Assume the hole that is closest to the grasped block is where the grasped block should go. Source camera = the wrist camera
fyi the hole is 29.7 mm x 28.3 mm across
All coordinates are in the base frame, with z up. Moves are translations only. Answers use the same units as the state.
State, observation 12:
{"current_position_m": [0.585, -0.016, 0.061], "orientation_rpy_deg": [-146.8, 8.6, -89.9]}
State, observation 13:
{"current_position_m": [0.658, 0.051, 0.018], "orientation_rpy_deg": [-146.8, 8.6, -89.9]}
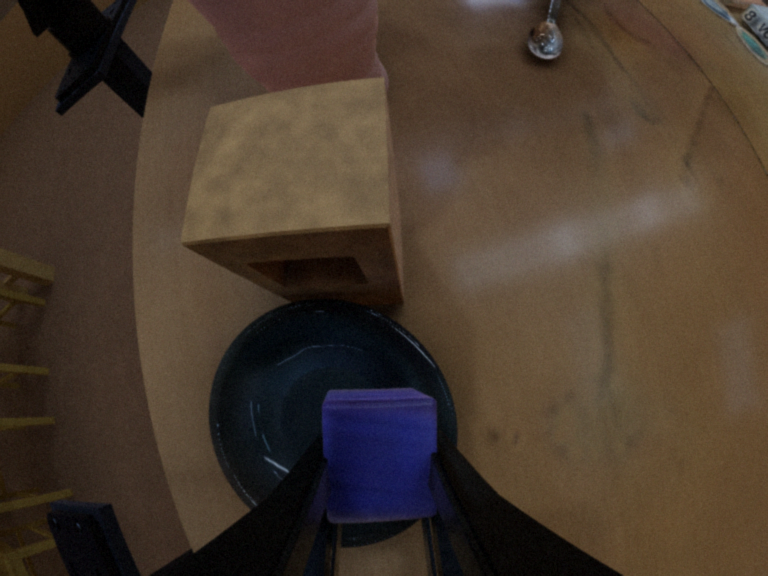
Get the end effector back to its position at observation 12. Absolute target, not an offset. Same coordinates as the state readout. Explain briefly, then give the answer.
Now at [0.658, 0.051, 0.018]
Move by [-0.073, -0.067, 0.043]
x: 0.658 - 0.073 = 0.585
y: 0.051 - 0.067 = -0.016
z: 0.018 + 0.043 = 0.061
So: [0.585, -0.016, 0.061]
